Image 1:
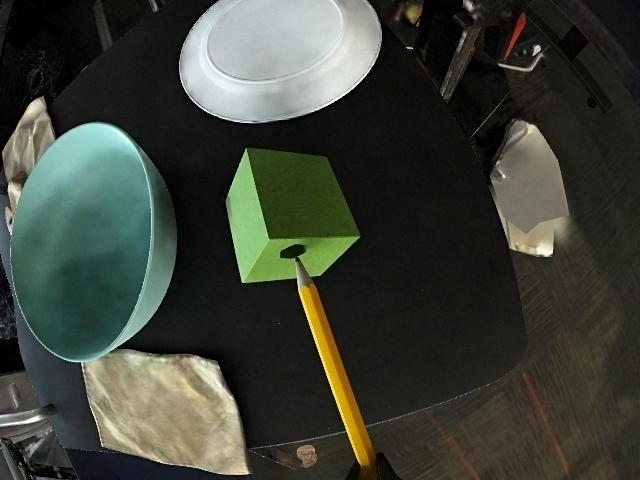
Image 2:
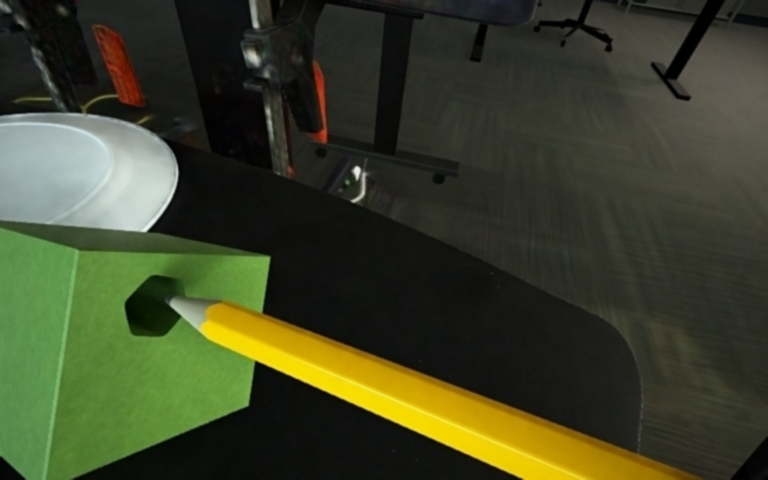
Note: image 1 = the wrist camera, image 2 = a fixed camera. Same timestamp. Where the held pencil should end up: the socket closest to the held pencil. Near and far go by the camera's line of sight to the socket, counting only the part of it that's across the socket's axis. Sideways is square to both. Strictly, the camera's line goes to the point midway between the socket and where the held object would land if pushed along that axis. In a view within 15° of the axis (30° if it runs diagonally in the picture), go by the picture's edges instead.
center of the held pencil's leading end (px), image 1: x=296, y=257
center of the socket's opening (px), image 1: x=293, y=251
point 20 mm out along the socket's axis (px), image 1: x=306, y=292
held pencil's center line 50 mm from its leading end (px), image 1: x=334, y=368
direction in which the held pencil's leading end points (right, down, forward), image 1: [-0.32, -0.89, 0.34]
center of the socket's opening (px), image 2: x=158, y=306
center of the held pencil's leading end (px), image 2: x=167, y=298
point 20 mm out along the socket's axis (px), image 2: x=223, y=329
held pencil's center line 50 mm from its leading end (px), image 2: x=389, y=389
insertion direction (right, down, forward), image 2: [-0.88, -0.13, 0.46]
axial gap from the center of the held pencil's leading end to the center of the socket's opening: 4.0 mm
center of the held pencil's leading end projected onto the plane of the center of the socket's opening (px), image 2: x=155, y=294
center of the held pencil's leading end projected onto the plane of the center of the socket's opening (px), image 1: x=294, y=248
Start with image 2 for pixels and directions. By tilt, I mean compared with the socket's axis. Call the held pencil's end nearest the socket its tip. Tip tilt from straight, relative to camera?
4.9° toward the camera.
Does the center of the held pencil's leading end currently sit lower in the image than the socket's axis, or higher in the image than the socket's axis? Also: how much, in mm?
higher, 2.0 mm
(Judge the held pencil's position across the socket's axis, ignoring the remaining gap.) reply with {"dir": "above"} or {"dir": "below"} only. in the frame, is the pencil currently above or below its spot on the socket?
{"dir": "above"}
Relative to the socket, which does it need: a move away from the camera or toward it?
away
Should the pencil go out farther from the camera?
Yes
